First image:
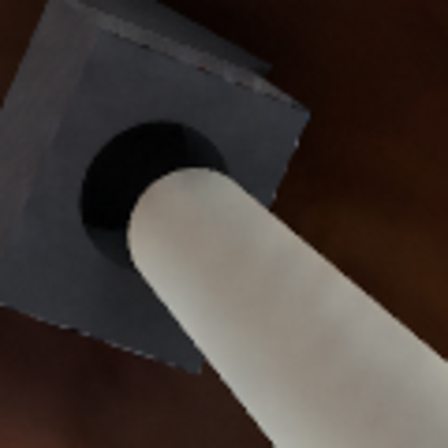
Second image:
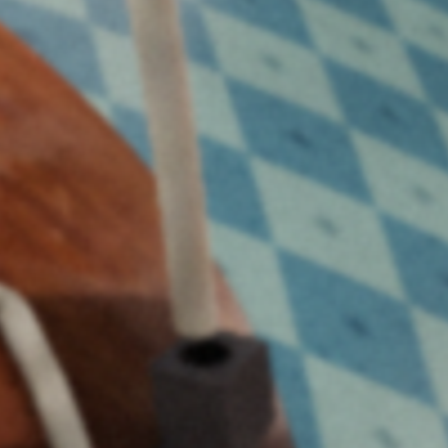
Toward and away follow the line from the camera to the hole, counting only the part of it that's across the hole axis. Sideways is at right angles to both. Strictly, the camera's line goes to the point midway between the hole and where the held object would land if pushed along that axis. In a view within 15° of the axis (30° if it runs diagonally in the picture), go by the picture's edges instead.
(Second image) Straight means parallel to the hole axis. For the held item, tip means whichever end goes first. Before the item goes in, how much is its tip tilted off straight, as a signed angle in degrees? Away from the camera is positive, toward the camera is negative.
+4°

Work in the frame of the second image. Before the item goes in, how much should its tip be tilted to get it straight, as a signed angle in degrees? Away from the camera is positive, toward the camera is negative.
-4°

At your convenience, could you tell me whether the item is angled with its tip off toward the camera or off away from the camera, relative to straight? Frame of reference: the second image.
Away

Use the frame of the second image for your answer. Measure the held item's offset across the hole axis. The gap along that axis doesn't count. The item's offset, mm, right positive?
-1.8 mm

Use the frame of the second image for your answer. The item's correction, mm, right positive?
1.8 mm

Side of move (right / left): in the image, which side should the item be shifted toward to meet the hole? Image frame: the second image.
Right

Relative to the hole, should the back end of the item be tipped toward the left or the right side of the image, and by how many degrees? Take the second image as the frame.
Toward the left side, 4 degrees

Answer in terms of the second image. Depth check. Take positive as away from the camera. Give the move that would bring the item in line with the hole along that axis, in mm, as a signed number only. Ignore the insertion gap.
-2.7
